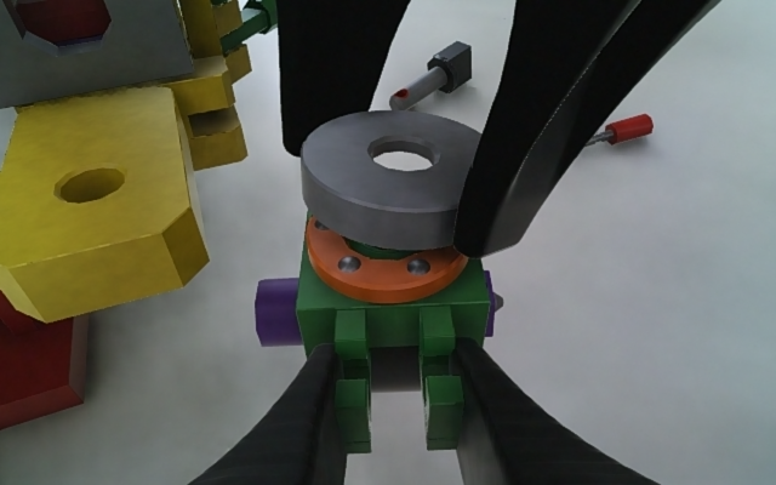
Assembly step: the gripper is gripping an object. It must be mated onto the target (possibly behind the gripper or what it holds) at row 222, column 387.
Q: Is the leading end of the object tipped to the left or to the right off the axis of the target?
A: left
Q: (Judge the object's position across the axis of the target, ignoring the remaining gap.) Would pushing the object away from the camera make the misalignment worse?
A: Yes
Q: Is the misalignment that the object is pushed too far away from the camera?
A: Yes
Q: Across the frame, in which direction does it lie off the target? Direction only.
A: right
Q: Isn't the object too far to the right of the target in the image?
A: Yes
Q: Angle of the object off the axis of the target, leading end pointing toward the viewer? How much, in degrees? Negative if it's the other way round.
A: 6
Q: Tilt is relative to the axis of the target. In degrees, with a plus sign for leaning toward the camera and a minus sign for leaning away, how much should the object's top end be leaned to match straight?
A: +6°
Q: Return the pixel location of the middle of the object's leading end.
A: [400, 190]
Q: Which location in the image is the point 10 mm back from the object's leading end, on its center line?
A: [403, 153]
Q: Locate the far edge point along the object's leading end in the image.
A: [397, 144]
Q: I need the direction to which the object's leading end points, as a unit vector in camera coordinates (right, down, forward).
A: [-0.06, 0.79, 0.61]
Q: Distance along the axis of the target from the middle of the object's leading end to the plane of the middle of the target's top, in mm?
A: 5.0 mm
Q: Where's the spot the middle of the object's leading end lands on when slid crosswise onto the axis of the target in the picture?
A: [387, 206]
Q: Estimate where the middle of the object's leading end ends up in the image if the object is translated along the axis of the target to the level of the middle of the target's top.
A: [400, 206]
